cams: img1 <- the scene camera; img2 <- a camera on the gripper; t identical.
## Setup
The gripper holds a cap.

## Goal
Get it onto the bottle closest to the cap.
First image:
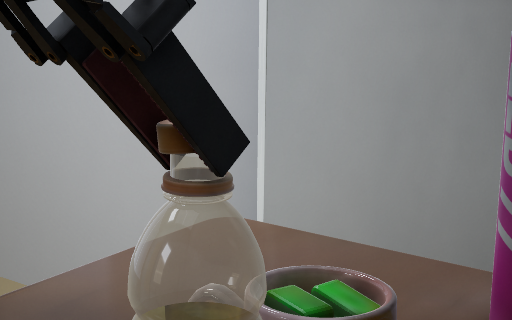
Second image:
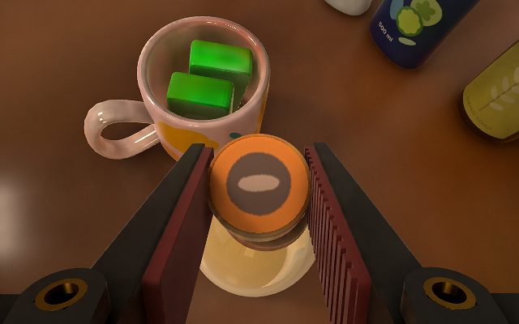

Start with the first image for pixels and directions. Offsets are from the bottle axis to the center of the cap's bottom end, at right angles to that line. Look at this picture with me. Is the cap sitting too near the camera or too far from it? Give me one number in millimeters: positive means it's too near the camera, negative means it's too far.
-3 mm
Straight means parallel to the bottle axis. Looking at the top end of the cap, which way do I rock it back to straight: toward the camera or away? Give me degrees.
Toward the camera, 3°
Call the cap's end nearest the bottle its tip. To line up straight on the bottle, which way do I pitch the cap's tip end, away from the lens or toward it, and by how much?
Away from the lens, 3°
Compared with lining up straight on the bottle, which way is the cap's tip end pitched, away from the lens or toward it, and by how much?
Toward the lens, 3°
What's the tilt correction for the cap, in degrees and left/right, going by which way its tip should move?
7° left
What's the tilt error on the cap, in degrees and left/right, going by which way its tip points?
7° right
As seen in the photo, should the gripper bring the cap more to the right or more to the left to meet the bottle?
It should bring it more to the right.
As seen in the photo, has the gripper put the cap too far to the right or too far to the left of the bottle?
It has put it too far to the left.
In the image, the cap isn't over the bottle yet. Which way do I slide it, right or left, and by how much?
Right, 2 mm
